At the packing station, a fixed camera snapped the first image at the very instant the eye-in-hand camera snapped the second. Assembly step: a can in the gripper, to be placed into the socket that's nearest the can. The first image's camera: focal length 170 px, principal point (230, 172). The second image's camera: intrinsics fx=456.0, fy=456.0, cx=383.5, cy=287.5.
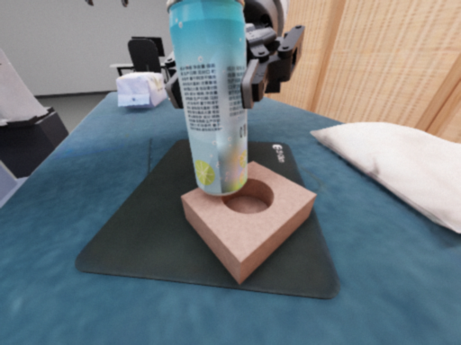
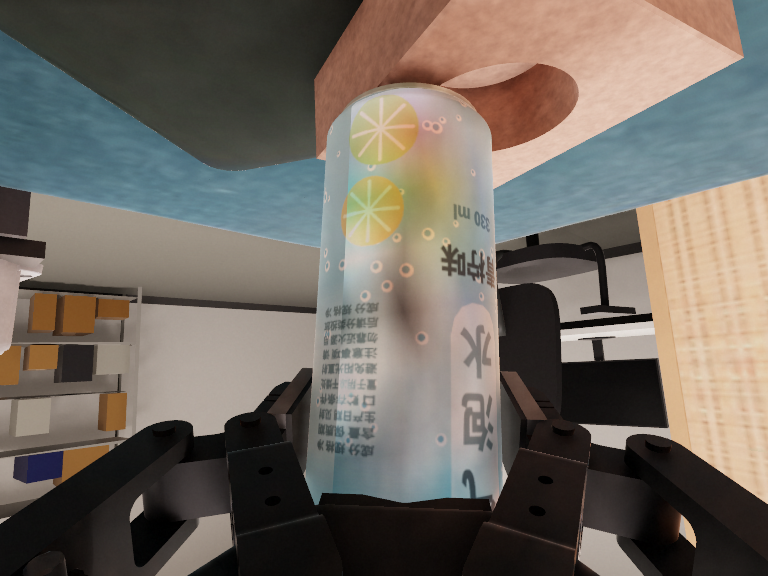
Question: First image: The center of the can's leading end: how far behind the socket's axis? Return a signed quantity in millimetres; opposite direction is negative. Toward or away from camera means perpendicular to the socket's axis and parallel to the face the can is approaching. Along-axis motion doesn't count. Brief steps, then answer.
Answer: The first image: leading end at (222, 183), socket at (247, 193)
The second image: leading end at (408, 127), socket at (491, 115)
Let g be the gap along the axis, d the offset away from the first image's camera, and s the offset to the right in the first image
s ≈ -27.3 mm
In the first image it looks 9.6 mm out along the axis: 0.75 g + 0.66 d + 0.06 s = 9.6
In the second image it looks -1.3 mm out along the axis: 0.87 g - 0.48 d - 0.03 s = -1.3
Solving: g = 4.3 mm, d = 12.2 mm
So: 12.2

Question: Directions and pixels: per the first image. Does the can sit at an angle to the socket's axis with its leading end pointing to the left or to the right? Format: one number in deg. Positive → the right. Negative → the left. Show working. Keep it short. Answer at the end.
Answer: Leading end at (222, 183)
50 mm back along its center line: (218, 140)
If it were straight, that would be at (220, 142)
The difference has a component of 3.0 px to the left
At about 1.02 px/mm, that's 3.0 / 1.02 = 2.9 mm
Its tail end leans asin(2.9 / 50) = 3° that way, so its leading end points to the right
So: 3

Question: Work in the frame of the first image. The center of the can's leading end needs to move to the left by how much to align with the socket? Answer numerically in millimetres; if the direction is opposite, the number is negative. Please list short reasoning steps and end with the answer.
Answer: Leading end at (222, 183), socket at (247, 193)
Gap along the axis ≈ 4.4 mm
Pushed straight in, it lands at (222, 186)
Its miss has a component of 24.5 px to the left
Scale that way ≈ 0.9 px/mm
Offset = 24.5 / 0.9 = 27.2 mm
So: -27.2

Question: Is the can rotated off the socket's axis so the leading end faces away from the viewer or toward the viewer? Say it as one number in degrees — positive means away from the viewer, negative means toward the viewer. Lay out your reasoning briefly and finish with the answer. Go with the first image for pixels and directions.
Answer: If it were straight, the can would be seen about 52° from end-on
It's seen about 57° from end-on
Its tail end leans 57 - 52 = 5° away from the viewer, so its leading end points toward the viewer
So: -5
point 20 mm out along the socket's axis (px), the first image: (248, 179)
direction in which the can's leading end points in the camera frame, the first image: [0.06, 0.87, 0.49]
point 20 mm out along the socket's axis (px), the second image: (496, 169)
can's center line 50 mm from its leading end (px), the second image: (405, 266)
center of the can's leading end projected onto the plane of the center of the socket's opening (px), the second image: (407, 116)
